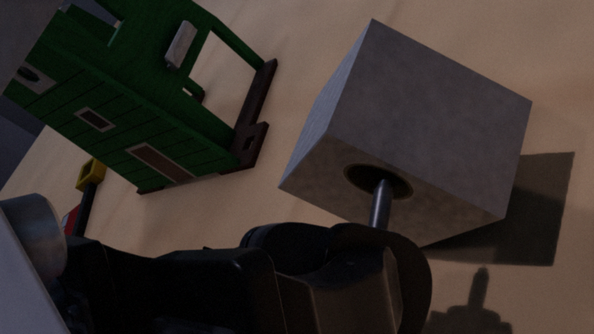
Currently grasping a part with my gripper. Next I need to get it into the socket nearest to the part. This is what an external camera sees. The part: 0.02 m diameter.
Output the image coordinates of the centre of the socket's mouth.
(377, 182)

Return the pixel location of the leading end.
(385, 180)

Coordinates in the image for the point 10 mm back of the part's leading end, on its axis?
(380, 211)

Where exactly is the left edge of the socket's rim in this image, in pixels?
(346, 171)

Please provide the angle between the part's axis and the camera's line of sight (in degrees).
73

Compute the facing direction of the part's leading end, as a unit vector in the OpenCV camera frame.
[0.20, -0.94, 0.28]

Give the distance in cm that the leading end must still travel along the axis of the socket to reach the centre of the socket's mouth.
0.15 cm

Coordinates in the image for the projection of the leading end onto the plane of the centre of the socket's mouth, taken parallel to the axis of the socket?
(387, 175)

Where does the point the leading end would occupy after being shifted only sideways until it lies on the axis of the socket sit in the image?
(376, 186)

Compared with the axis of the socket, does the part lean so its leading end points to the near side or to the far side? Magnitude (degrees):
7 degrees to the near side

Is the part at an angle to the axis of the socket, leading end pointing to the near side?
Yes

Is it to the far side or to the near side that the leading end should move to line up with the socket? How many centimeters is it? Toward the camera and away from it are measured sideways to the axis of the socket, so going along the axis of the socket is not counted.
0.71 cm to the far side

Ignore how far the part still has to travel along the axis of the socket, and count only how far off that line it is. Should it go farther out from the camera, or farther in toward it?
Farther out from the camera, 7.1 mm.

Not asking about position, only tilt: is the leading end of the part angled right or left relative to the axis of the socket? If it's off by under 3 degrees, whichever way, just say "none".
Left

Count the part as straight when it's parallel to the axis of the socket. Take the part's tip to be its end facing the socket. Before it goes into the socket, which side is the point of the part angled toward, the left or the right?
It's angled toward the left.

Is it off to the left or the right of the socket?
right

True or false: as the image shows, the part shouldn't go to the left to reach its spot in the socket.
False

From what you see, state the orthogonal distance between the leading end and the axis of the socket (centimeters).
0.74
